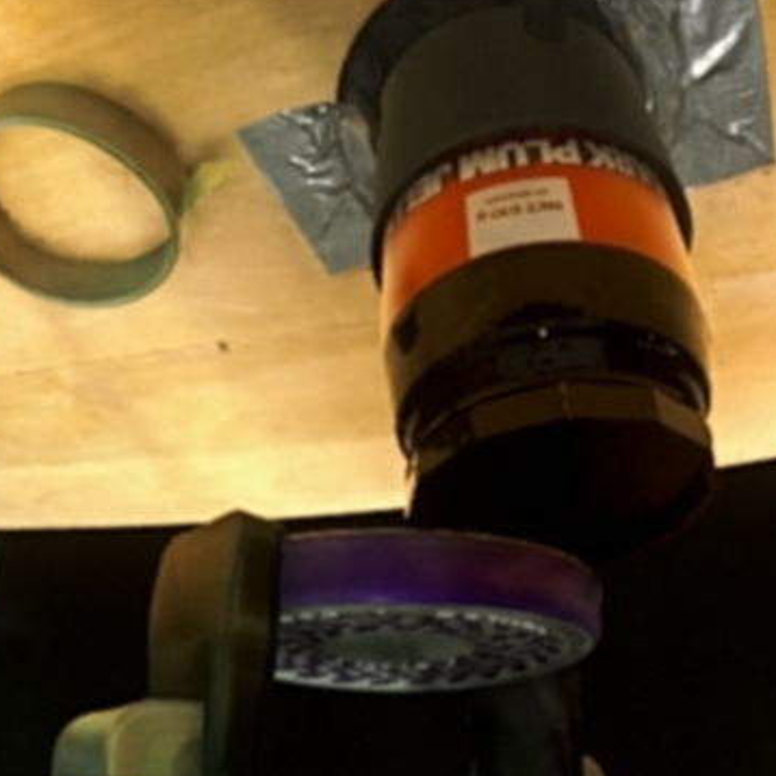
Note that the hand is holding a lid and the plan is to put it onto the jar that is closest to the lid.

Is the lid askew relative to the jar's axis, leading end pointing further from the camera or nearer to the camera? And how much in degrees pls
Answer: Nearer, 5°

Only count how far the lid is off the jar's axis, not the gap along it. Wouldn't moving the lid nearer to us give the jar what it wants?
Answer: No

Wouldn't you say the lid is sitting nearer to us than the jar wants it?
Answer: Yes

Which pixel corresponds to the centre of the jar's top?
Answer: (565, 508)

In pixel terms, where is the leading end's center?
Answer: (396, 603)

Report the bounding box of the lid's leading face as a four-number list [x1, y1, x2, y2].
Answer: [193, 528, 599, 648]

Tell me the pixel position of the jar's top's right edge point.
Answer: (718, 494)

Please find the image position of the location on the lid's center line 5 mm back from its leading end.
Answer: (396, 632)

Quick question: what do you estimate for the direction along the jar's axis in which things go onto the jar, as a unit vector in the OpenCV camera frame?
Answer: [0.00, -0.74, 0.68]

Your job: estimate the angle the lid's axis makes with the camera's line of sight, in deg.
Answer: 74°

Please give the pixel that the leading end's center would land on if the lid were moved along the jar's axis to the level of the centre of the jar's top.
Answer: (398, 493)

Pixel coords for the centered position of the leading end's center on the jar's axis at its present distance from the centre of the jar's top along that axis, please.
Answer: (576, 612)
